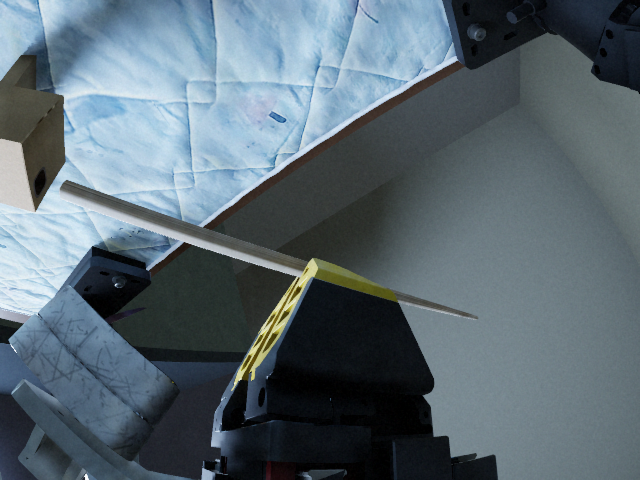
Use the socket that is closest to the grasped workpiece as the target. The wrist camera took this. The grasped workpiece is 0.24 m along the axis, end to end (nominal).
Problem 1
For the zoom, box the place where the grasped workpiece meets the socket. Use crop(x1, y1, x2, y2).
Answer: crop(0, 110, 140, 250)
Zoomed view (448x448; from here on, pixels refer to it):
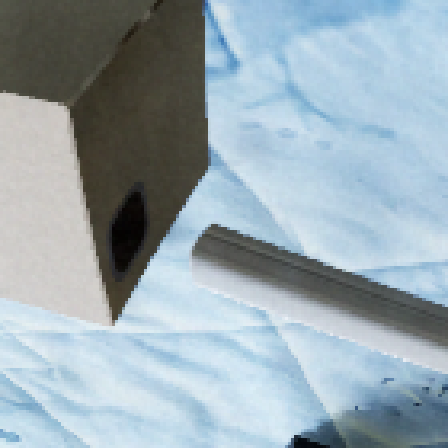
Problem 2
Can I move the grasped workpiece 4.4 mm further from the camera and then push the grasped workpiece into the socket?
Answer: Not yet. Swing the grasped workpiece's tail end 5 degrees toward the top of the picture and 3 degrees further from the camera, pivoting on its leading end. Then make that move, and guide it straight in.
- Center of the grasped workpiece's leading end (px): (200, 252)
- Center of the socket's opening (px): (128, 231)
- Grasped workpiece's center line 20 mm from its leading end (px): (323, 297)
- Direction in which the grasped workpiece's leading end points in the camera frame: [-0.88, -0.30, -0.37]
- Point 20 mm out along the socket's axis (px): (246, 261)
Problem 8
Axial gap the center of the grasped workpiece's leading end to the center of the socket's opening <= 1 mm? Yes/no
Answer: No
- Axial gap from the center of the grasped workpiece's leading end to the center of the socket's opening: 14.3 mm
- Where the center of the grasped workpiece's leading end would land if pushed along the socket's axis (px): (115, 230)
